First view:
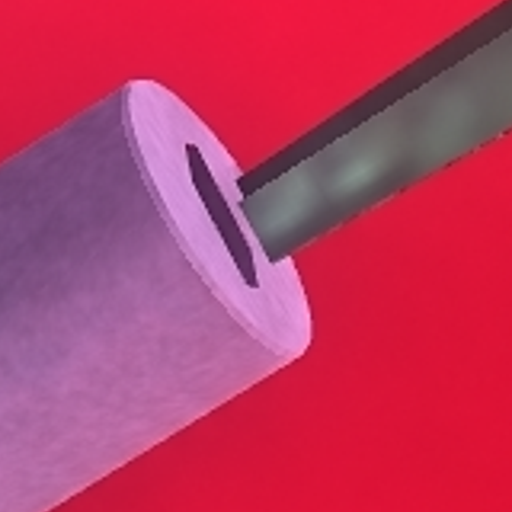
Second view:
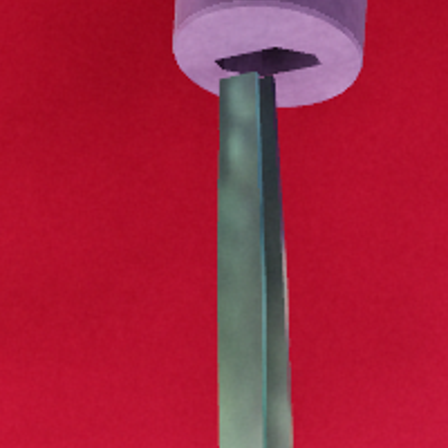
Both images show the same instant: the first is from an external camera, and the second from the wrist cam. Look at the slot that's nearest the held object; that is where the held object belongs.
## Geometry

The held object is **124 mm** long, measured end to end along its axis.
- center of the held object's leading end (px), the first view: (250, 224)
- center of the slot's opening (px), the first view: (221, 215)
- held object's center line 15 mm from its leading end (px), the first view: (428, 115)
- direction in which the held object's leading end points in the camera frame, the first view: [-0.85, 0.51, 0.12]
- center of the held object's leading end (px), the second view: (246, 76)
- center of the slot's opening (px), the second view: (267, 62)
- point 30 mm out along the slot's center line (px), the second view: (251, 307)
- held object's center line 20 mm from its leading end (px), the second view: (250, 244)
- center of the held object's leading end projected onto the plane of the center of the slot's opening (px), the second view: (247, 60)
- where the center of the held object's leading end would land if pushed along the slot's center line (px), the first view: (228, 238)
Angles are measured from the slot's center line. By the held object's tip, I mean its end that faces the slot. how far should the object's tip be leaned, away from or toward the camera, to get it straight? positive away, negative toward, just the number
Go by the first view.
+8°
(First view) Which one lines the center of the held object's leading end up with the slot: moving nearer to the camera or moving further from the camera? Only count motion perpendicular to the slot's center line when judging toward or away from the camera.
further
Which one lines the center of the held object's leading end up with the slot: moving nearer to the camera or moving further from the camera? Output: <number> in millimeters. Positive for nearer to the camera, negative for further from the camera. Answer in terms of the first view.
-2
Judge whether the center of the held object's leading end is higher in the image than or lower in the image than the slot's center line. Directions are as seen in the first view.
lower
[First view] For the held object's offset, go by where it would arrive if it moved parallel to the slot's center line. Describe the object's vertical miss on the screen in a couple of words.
Too far down
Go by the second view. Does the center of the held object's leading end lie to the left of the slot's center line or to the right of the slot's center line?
left
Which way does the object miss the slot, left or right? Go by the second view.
left
